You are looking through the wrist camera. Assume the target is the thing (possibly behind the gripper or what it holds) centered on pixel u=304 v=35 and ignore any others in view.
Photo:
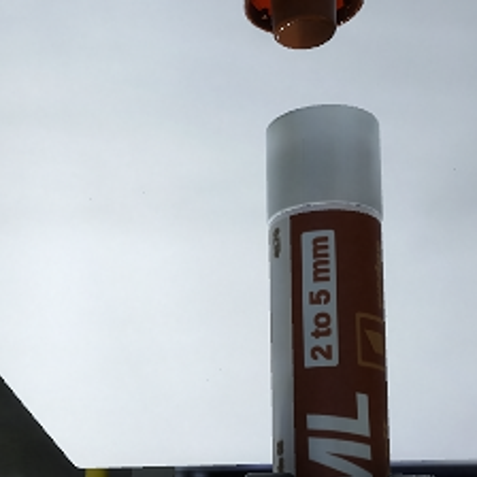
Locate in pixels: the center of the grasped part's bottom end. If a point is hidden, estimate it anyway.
x=322, y=129
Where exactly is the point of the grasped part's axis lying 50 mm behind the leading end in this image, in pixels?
x=330, y=438
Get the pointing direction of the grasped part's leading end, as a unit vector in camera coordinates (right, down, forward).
[0.01, -0.98, 0.19]
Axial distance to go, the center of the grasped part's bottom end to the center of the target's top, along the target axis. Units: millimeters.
14.5 mm
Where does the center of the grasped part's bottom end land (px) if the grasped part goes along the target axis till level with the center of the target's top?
x=318, y=45
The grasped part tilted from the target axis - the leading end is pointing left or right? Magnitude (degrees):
right, 0.8°
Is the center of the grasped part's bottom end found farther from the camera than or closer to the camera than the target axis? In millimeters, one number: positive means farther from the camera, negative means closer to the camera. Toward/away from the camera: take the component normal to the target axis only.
3.6
